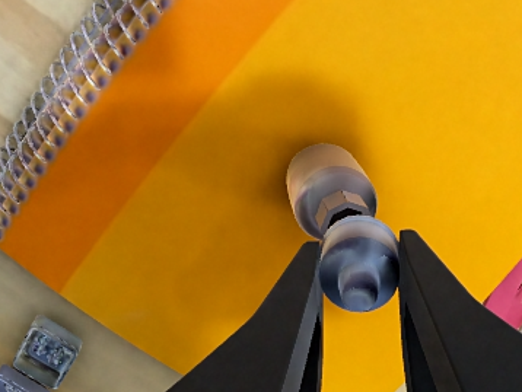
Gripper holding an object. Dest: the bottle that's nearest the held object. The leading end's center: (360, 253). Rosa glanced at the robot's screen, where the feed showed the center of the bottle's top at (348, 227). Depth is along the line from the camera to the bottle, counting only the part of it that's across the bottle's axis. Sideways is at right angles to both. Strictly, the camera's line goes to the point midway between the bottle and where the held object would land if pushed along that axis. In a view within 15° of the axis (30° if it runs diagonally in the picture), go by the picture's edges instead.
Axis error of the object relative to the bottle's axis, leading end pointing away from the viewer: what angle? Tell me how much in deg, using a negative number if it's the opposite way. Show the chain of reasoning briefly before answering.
Leading end at (360, 253)
20 mm back along its center line: (360, 293)
If it were straight, that would be at (384, 300)
The difference has a component of 14.6 px toward the viewer
At about 4.76 px/mm, that's 14.6 / 4.76 = 3.1 mm
Its rear end leans asin(3.1 / 20) = 9° that way, so its leading end points away from the viewer
Answer: 9
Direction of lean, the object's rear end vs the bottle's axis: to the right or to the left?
left
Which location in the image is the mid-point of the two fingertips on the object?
(359, 259)
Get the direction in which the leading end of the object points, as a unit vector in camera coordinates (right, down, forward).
[0.02, -0.10, 0.99]
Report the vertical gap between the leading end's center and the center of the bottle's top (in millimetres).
12.6 mm
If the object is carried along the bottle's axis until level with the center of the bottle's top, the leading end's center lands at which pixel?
(349, 230)
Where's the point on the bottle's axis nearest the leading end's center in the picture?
(359, 250)
